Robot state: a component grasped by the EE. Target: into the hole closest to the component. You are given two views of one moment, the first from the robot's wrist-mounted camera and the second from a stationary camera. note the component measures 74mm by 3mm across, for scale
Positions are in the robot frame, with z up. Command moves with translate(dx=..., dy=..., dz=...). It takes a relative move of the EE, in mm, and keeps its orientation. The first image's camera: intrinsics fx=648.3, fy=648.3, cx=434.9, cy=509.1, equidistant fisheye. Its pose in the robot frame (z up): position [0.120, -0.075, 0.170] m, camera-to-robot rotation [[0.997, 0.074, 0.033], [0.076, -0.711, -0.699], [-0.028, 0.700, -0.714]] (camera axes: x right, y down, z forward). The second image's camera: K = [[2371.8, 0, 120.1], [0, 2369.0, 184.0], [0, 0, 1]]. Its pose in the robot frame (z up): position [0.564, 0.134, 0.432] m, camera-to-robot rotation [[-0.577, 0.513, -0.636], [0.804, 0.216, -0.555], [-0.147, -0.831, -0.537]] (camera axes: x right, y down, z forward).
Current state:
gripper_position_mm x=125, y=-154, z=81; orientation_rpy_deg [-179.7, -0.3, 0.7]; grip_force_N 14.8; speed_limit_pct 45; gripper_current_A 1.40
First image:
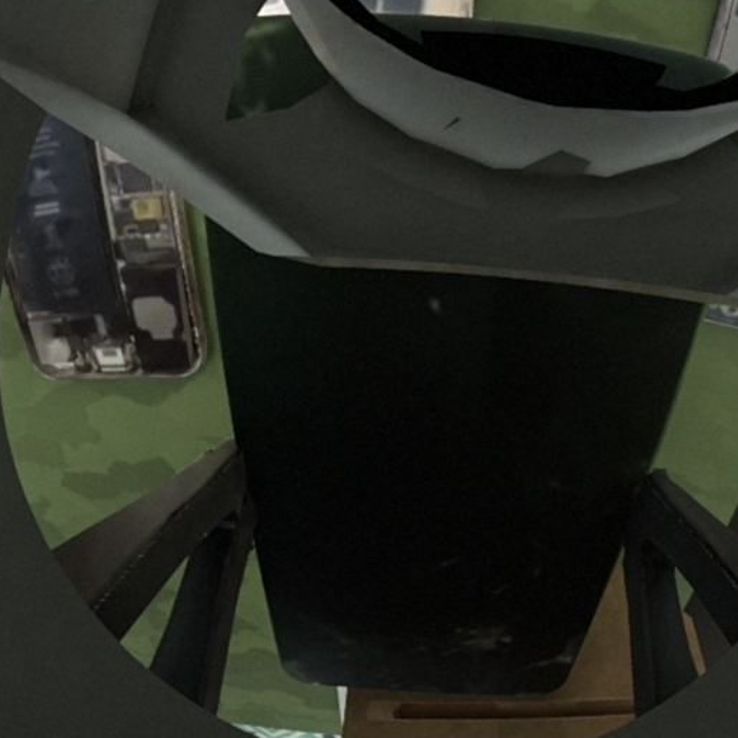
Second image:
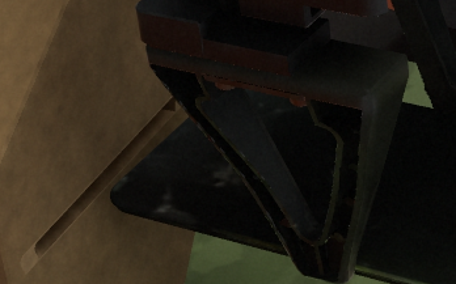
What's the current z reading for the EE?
81 mm

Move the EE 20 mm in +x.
translate(dx=20, dy=0, dz=0)

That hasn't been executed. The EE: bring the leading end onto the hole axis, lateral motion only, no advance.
translate(dx=30, dy=3, dz=5)
